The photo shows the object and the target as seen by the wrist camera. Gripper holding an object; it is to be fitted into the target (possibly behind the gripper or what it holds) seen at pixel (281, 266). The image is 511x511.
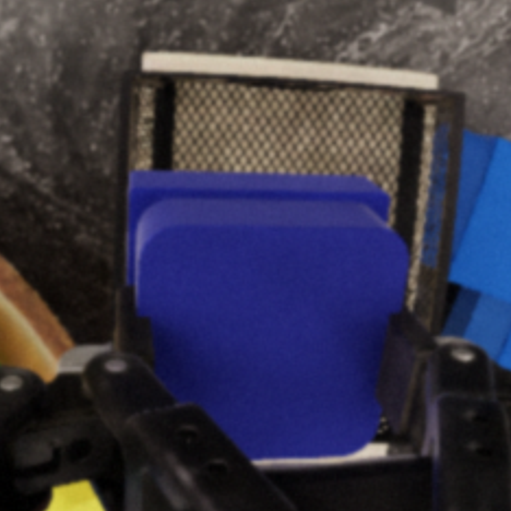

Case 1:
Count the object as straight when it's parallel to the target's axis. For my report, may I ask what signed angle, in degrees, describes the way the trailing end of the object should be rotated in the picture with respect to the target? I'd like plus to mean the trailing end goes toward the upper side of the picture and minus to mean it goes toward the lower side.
+9°
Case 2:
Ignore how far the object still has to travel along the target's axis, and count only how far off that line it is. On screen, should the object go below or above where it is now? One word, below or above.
above
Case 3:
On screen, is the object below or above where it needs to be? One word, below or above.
below
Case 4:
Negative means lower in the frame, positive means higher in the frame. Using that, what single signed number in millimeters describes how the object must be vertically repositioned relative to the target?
+3 mm
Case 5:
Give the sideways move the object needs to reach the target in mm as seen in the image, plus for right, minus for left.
+10 mm
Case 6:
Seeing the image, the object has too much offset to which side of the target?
The left
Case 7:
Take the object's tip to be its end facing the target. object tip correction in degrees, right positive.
12
